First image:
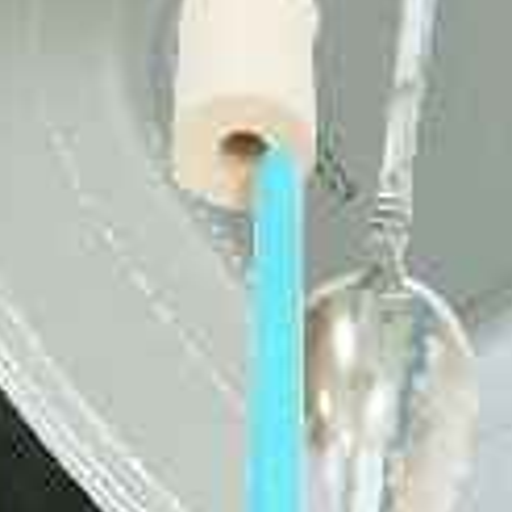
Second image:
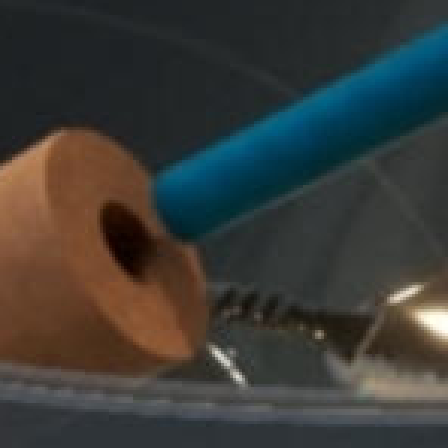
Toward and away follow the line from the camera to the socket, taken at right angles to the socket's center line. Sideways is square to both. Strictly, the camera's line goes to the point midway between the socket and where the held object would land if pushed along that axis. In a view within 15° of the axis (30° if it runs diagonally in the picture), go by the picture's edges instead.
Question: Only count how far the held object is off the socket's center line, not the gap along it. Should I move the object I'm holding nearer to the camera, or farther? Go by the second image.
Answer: I should move it nearer.
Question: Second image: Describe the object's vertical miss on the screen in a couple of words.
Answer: Too far up
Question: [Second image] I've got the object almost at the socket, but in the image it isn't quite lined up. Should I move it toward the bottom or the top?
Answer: bottom
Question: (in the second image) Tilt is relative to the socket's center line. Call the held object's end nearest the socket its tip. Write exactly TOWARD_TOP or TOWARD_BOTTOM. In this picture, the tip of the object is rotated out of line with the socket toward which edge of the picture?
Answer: TOWARD_TOP
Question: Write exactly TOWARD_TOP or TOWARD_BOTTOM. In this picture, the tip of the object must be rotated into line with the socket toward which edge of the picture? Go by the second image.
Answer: TOWARD_BOTTOM
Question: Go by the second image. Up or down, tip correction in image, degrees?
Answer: Down 2°
